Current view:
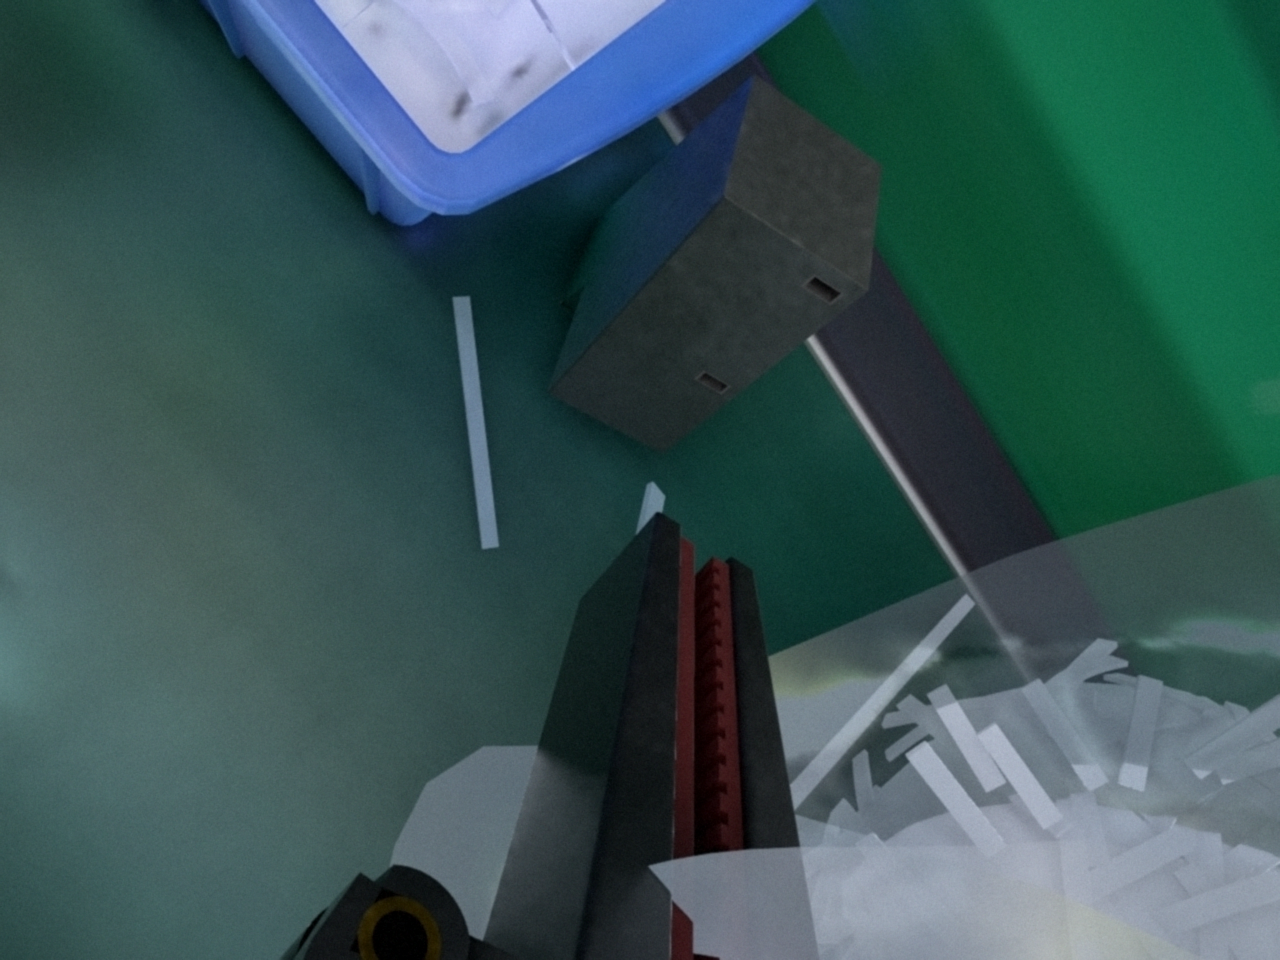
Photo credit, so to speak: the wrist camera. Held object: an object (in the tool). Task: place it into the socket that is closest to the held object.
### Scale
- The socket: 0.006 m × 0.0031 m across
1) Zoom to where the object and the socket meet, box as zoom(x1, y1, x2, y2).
zoom(600, 300, 860, 560)
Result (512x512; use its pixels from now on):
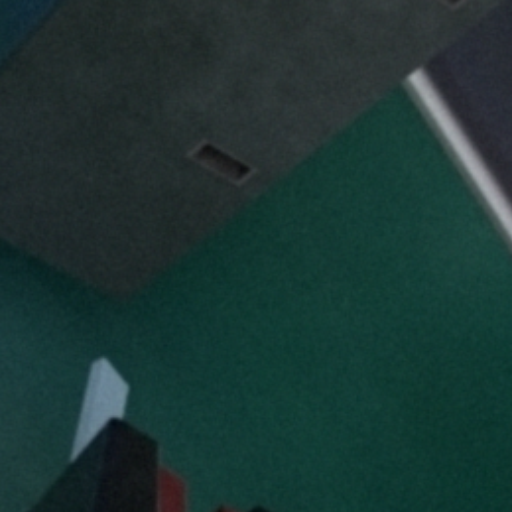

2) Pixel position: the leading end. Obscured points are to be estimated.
(110,374)

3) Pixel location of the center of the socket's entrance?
(221,162)

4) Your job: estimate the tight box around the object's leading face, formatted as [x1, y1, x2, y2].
[92, 357, 128, 391]

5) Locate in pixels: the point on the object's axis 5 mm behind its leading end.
(103,407)

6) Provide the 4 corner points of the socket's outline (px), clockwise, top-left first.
(191,156), (207,142), (252,168), (236,182)

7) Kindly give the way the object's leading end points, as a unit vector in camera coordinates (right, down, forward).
[0.15, -0.64, 0.76]

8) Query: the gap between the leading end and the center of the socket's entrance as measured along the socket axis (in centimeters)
2.95 cm

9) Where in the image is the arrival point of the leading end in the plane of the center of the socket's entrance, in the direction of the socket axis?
(165,151)

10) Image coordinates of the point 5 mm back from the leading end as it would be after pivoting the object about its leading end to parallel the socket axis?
(100,416)

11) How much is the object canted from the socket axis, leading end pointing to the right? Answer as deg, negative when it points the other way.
-1.7

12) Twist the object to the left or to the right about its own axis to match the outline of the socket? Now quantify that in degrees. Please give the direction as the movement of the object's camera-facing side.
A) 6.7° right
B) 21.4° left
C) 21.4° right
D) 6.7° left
B

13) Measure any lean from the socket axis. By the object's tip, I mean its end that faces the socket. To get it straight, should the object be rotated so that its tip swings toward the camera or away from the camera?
Toward the camera

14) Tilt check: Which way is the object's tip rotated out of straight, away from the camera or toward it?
The tip is rotated 16.7° away from the camera.

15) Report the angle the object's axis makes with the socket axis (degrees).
16.8°
